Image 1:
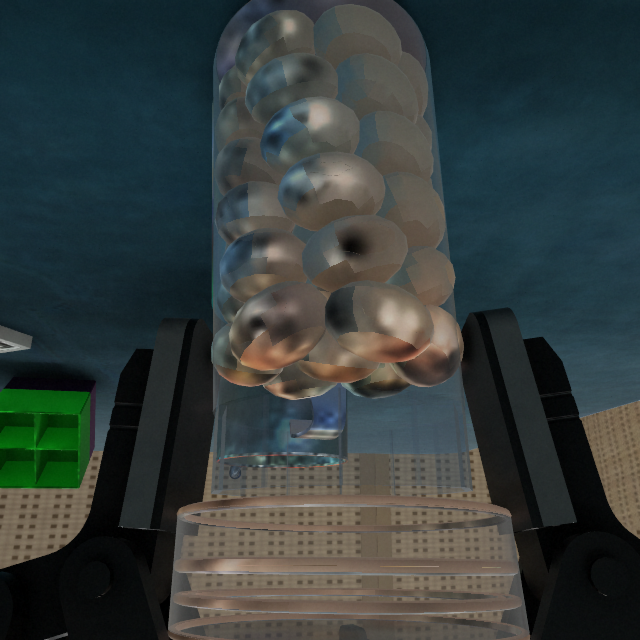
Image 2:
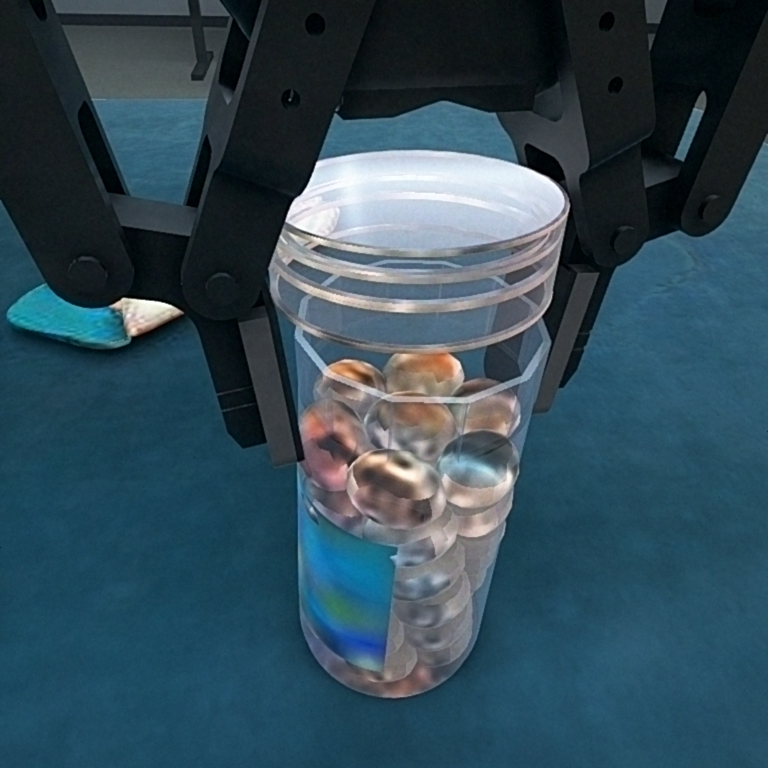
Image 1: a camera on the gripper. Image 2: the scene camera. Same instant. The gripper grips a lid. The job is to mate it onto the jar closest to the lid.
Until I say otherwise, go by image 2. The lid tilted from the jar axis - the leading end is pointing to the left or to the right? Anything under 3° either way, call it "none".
none
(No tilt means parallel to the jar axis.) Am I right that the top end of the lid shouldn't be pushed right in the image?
No
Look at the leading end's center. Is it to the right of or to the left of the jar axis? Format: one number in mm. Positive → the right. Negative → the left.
-3
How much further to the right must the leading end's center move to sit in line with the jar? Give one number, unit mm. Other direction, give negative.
3
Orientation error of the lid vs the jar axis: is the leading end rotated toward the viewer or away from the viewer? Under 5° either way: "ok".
ok
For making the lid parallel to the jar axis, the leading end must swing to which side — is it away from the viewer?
yes
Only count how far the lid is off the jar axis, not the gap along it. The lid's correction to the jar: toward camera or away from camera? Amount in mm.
Toward camera, 8 mm.
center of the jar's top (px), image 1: (341, 492)
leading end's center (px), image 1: (342, 513)
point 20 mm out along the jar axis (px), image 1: (343, 611)
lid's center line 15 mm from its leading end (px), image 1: (343, 612)
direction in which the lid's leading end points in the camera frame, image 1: [0.01, -0.91, 0.41]
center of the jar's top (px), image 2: (421, 320)
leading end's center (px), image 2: (410, 280)
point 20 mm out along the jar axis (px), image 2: (430, 222)
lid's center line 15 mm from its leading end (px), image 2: (412, 205)
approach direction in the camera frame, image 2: [-0.03, 0.76, 0.64]
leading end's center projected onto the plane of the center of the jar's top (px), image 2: (408, 296)
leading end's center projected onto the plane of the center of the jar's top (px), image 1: (341, 490)
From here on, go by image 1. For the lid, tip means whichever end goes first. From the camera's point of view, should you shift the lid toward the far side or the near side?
The far side
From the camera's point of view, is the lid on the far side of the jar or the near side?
The near side
